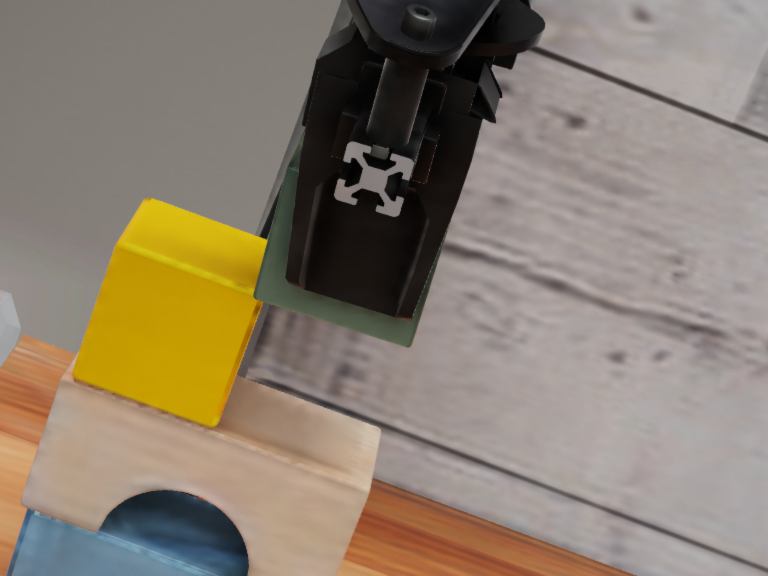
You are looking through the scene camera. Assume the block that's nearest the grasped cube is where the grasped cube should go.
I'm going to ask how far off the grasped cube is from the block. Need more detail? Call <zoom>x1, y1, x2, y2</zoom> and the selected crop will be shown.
<zoom>120, 140, 520, 540</zoom>
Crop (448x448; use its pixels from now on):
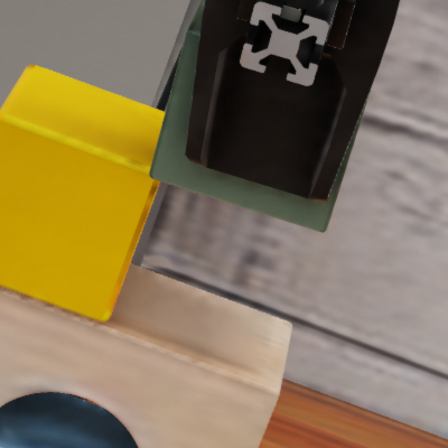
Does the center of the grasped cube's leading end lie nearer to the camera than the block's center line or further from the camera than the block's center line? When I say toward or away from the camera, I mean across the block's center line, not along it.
Nearer
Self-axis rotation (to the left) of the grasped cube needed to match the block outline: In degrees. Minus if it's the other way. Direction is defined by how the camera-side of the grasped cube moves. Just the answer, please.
-2
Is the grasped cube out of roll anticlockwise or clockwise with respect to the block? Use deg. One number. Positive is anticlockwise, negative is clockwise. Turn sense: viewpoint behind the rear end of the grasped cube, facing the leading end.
-2
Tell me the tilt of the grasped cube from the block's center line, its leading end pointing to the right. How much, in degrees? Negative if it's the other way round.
4
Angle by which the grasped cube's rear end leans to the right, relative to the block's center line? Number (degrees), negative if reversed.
-4
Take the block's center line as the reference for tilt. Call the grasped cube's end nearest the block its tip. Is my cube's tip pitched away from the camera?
Yes.
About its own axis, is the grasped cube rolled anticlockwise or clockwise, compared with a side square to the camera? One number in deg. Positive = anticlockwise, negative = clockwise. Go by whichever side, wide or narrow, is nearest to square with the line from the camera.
-3
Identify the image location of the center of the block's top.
[203, 323]
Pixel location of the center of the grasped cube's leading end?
[253, 163]
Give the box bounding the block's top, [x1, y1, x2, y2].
[103, 260, 295, 391]
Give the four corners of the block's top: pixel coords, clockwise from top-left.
[129, 260], [295, 322], [282, 391], [103, 325]
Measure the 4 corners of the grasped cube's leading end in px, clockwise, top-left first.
[186, 96], [352, 148], [325, 235], [147, 178]
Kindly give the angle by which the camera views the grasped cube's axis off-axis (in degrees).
58°
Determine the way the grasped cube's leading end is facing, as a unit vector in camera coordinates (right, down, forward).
[-0.25, 0.81, 0.53]
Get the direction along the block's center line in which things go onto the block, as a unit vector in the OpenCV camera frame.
[-0.35, 0.88, 0.33]
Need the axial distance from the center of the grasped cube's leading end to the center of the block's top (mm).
31 mm
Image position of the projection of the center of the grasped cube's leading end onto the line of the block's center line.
[266, 163]
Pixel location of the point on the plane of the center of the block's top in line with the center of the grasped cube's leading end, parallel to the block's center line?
[190, 325]
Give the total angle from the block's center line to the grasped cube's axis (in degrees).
14°
